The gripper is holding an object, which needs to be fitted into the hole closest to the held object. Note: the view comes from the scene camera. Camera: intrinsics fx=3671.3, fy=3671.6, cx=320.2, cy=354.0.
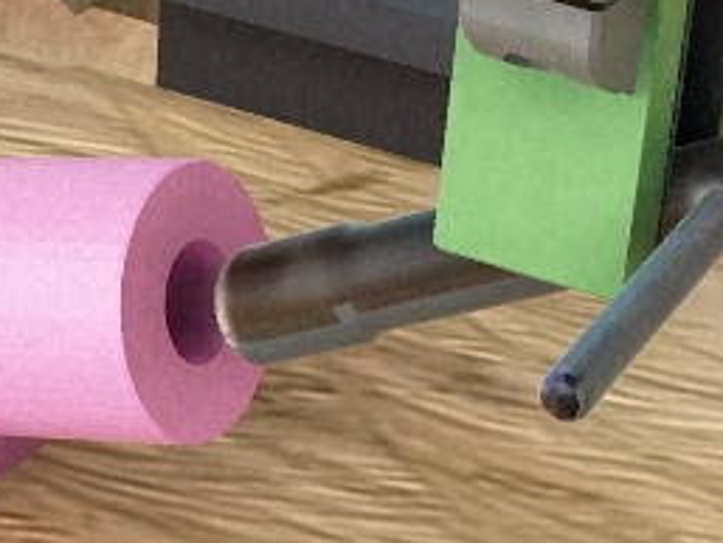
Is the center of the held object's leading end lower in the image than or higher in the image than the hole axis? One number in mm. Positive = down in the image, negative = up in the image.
+1
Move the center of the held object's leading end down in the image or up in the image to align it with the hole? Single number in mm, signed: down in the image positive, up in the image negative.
-1
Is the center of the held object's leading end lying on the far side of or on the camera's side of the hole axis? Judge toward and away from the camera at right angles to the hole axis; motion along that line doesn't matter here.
camera's side
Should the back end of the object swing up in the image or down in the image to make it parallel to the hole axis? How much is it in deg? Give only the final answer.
down, 12.1 deg
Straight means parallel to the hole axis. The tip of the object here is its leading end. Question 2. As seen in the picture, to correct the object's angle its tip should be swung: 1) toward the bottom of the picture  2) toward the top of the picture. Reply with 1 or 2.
2
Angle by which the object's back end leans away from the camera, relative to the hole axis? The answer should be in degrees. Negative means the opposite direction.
-5.5
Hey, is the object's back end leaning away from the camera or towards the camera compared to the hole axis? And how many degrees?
towards, 5.5 deg
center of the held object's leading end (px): [249, 308]
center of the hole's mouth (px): [199, 302]
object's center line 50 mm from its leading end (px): [596, 226]
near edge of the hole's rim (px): [164, 301]
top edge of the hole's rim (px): [201, 238]
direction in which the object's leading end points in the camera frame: [-0.79, 0.18, 0.59]
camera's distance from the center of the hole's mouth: 44.8 cm
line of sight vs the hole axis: 56.9 deg
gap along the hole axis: 8 mm
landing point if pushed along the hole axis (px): [192, 306]
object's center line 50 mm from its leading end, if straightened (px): [622, 319]
